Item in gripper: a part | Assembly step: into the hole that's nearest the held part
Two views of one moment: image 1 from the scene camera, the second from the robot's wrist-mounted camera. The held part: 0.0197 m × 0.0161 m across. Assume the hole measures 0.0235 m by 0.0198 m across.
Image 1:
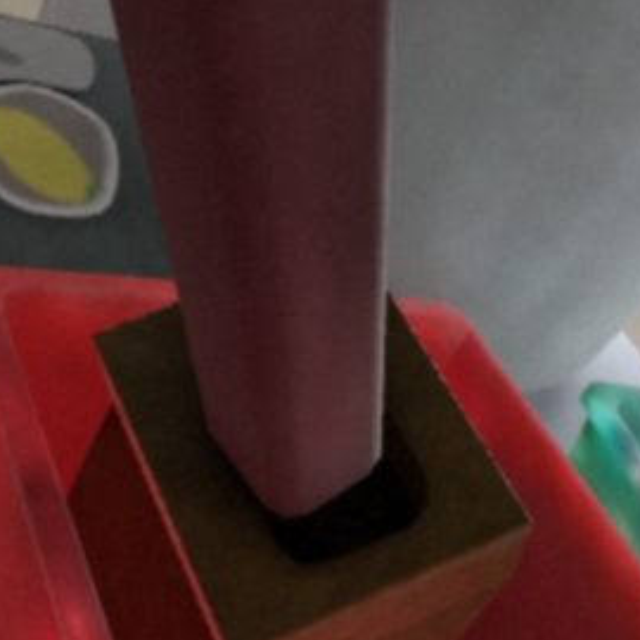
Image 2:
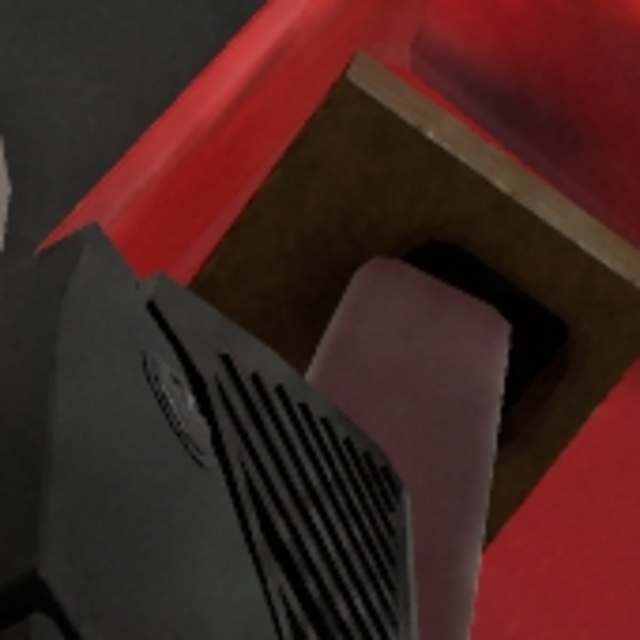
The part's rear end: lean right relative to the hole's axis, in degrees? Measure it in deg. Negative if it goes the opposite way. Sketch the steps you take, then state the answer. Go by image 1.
Leading end at (291, 433)
50 mm back along its center line: (261, 158)
If it were straight, that would be at (280, 169)
The difference has a component of 18.8 px left
At about 11.65 px/mm, that's 18.8 / 11.65 = 1.6 mm
Its rear end leans asin(1.6 / 50) = 2° that way, so its leading end points right
=> -2
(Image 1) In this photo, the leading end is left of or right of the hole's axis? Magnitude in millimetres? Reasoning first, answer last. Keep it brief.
Leading end at (291, 433), hole at (325, 459)
Gap along the axis ≈ 0.5 mm
Pushed straight in, it lands at (291, 435)
Its miss has a component of 33.6 px left
Scale that way ≈ 8.21 px/mm
Offset = 33.6 / 8.21 = 4.1 mm
=> Left, 4.1 mm
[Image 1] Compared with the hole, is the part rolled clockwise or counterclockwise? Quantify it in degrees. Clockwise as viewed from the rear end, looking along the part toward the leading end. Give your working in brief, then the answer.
Across its leading end, its midline runs from (236, 468) to (344, 399)
Matched to the hole, that would run from (231, 459) to (350, 408)
So it's rolled about 10° counterclockwise
=> Counterclockwise, 10°
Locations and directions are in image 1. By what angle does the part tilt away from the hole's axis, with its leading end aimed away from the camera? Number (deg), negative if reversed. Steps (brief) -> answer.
Leading end at (291, 433)
50 mm back along its center line: (261, 158)
If it were straight, that would be at (280, 169)
The difference has a component of 12.0 px farther from the camera
At about 9.01 px/mm, that's 12.0 / 9.01 = 1.3 mm
Its rear end leans asin(1.3 / 50) = 1° that way, so its leading end points closer to the camera
=> -1
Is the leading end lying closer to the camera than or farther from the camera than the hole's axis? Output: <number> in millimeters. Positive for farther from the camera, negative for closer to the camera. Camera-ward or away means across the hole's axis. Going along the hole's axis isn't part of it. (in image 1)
3.2
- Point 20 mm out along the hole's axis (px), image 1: (326, 377)
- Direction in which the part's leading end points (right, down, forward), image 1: [0.09, 0.57, 0.82]
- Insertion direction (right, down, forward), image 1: [0.06, 0.54, 0.84]
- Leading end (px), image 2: (415, 342)
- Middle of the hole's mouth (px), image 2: (460, 348)
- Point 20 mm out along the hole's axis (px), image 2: (455, 406)
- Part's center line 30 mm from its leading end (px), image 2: (389, 431)
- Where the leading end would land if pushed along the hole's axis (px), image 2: (415, 341)
